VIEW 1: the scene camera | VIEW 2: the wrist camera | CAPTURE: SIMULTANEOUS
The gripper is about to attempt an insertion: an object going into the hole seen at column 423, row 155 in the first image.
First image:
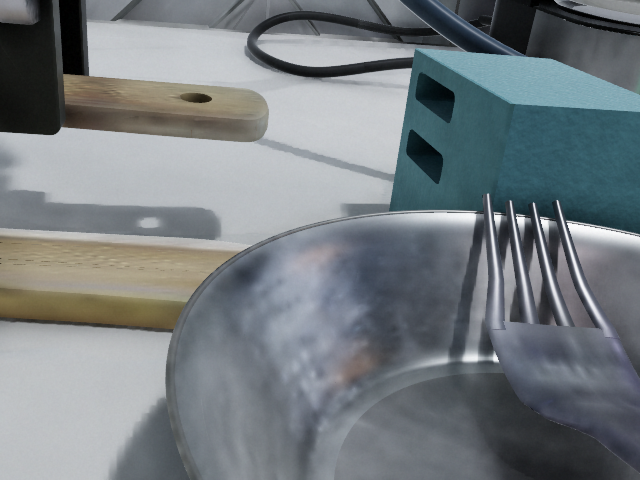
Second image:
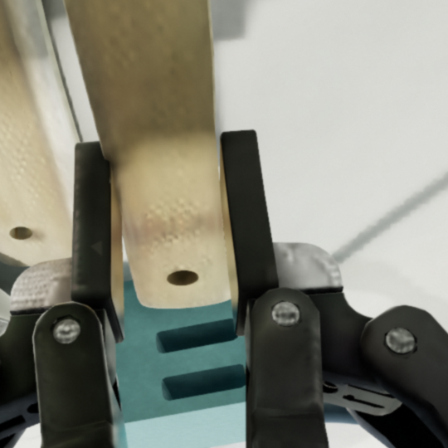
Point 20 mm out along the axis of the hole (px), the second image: [187, 311]
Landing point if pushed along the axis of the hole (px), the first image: [424, 124]
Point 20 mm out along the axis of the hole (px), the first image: [355, 152]
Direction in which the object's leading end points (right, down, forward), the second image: [0.09, 0.48, 0.87]
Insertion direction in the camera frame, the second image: [0.18, 0.46, 0.87]
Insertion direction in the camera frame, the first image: [0.97, 0.01, 0.24]
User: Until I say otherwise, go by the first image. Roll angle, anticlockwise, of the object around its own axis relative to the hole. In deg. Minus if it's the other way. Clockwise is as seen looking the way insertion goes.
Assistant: -4
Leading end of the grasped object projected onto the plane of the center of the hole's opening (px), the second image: [209, 356]
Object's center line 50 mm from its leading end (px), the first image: [72, 101]
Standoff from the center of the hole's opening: 44.4 mm
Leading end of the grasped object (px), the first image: [268, 115]
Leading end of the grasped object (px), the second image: [188, 299]
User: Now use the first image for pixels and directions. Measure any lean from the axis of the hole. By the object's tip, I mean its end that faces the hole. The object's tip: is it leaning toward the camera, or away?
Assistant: toward
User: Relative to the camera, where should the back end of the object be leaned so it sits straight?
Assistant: Toward the camera
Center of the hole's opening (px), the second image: [196, 335]
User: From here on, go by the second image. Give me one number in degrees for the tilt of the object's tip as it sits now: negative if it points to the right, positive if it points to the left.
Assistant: +5°
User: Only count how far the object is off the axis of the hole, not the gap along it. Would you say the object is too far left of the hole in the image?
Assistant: No
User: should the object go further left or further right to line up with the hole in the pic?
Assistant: further left
